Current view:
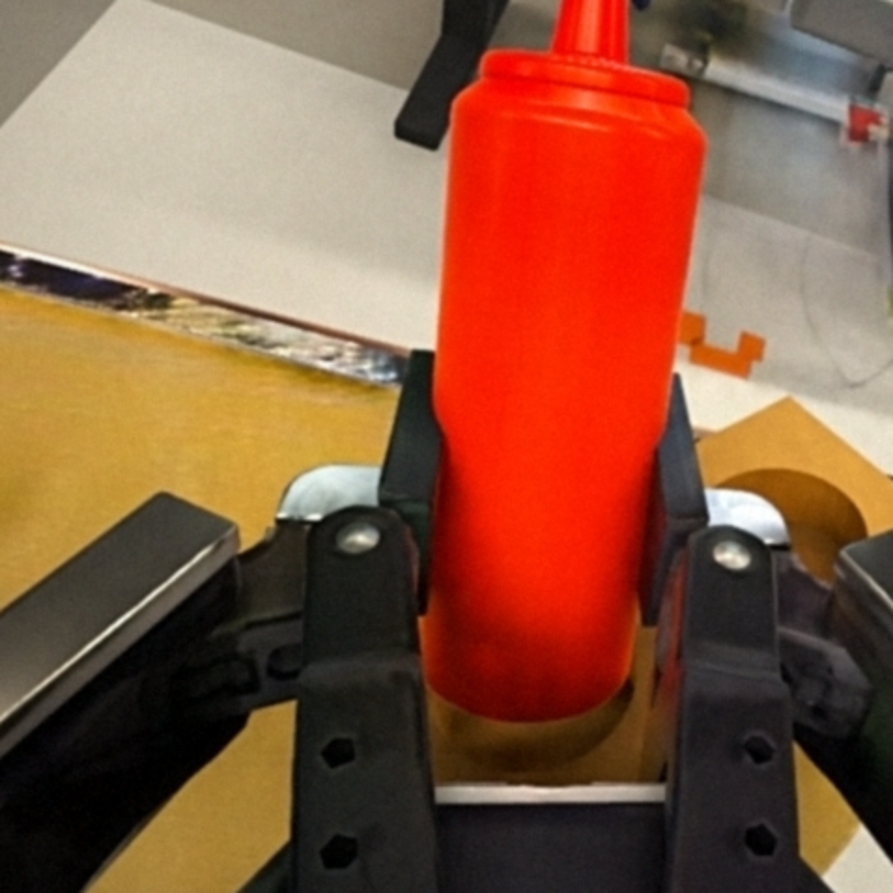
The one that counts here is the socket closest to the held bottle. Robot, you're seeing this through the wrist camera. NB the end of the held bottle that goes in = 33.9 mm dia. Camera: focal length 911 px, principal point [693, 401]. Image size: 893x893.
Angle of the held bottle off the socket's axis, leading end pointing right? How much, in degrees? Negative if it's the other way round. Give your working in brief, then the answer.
Leading end at [524, 667]
50 mm back along its center line: [556, 367]
If it were straight, that would be at [473, 443]
The difference has a component of 102.8 px right
At about 7.47 px/mm, that's 102.8 / 7.47 = 13.8 mm
Its rear end leans asin(13.8 / 50) = 16° that way, so its leading end points left
So: -16
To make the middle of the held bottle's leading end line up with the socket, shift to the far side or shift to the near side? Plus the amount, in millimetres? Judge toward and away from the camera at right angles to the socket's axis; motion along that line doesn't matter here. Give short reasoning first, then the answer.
Leading end at [524, 667], socket at [535, 674]
Gap along the axis ≈ 11.2 mm
Pushed straight in, it lands at [532, 703]
Its miss has a component of 27.7 px to the near side
Scale that way ≈ 5.08 px/mm
Offset = 27.7 / 5.08 = 5.5 mm
So: far side, 5.5 mm
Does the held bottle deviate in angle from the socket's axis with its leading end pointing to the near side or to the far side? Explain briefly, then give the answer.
If it were straight, the held bottle would be seen about 34° from end-on
It's seen about 58° from end-on
Its rear end leans 58 - 34 = 24° to the far side, so its leading end points to the near side
So: near side
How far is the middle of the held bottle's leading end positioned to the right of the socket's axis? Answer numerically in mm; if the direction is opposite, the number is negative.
-1.5
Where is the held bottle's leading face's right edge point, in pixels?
[623, 663]
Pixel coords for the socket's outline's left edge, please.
[431, 703]
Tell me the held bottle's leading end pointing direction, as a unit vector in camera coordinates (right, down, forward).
[-0.14, 0.96, 0.26]
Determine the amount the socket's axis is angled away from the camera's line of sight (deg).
33°
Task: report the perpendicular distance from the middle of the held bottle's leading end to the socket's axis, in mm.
5.7 mm
